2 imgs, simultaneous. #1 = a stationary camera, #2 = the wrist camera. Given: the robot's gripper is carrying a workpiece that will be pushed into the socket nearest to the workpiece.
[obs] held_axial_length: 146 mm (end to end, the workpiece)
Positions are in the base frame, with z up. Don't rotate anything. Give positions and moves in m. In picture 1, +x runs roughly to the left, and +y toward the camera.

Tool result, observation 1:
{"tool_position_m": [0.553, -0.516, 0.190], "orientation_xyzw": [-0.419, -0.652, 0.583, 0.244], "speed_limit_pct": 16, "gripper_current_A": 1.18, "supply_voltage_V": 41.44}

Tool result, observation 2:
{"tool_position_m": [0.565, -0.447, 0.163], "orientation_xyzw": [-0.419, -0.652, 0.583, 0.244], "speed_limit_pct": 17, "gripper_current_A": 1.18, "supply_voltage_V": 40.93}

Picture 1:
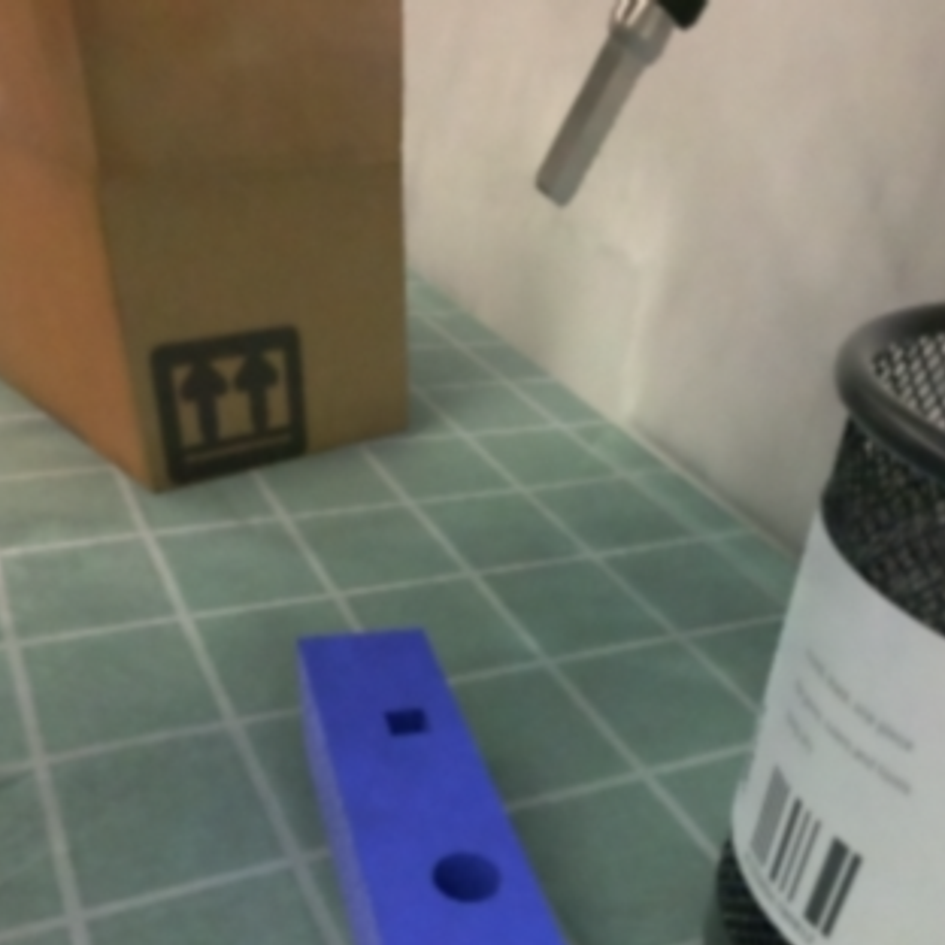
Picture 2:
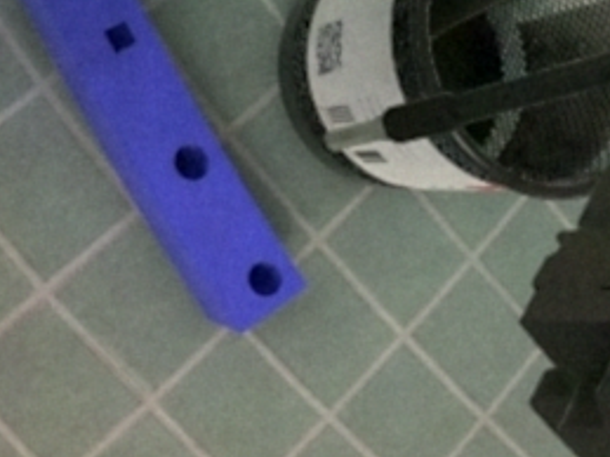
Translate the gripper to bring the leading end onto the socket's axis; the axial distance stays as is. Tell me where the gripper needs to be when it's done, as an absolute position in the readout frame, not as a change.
[0.568, -0.443, 0.163]
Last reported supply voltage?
40.93 V
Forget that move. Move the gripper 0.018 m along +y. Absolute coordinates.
[0.565, -0.429, 0.163]
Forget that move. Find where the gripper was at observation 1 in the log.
[0.553, -0.516, 0.190]
